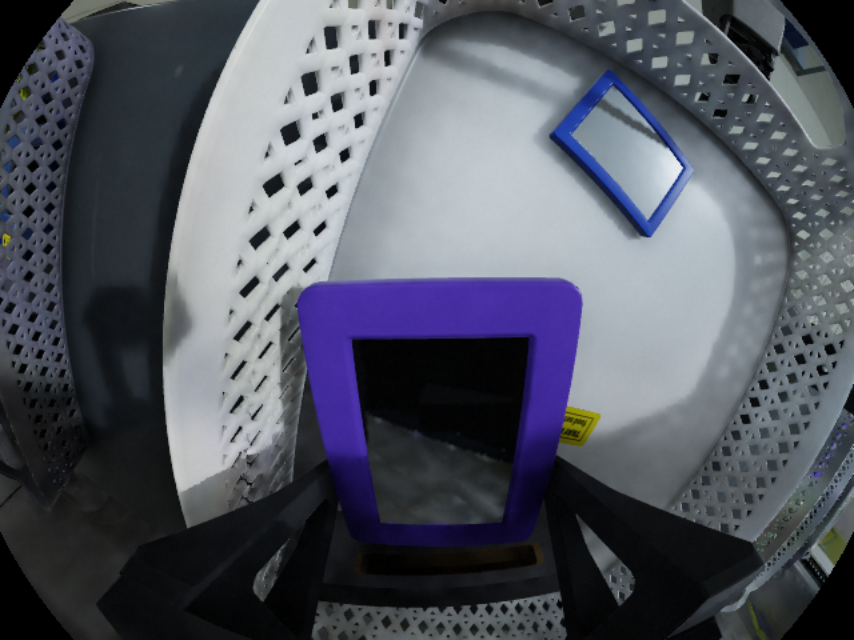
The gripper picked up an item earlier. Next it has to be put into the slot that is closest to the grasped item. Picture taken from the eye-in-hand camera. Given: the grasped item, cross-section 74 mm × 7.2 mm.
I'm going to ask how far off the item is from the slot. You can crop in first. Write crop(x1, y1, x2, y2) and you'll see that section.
crop(180, 140, 680, 640)
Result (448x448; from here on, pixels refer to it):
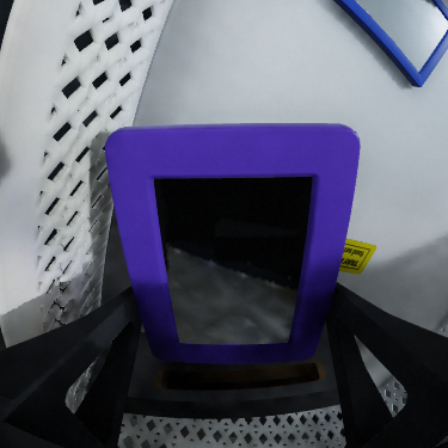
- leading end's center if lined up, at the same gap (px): (240, 361)
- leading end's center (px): (233, 358)
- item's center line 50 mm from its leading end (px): (233, 283)
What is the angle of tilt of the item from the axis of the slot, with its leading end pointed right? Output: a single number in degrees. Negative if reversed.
-1.1
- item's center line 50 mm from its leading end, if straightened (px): (231, 281)
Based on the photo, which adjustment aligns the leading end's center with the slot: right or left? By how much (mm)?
right, 3 mm
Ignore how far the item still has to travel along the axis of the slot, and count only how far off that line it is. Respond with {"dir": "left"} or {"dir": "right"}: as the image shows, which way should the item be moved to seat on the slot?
{"dir": "right"}
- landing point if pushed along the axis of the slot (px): (234, 376)
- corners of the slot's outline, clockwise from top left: (163, 369), (315, 361), (320, 379), (160, 388)
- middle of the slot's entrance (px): (240, 379)
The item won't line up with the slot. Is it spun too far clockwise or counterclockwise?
It's spun 2.3° too far clockwise.
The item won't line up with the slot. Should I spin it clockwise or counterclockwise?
Spin it 2.3° counterclockwise.
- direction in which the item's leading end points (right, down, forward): [0.03, 0.95, 0.32]
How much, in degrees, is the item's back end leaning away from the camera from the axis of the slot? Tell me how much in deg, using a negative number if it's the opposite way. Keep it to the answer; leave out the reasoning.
-1.1
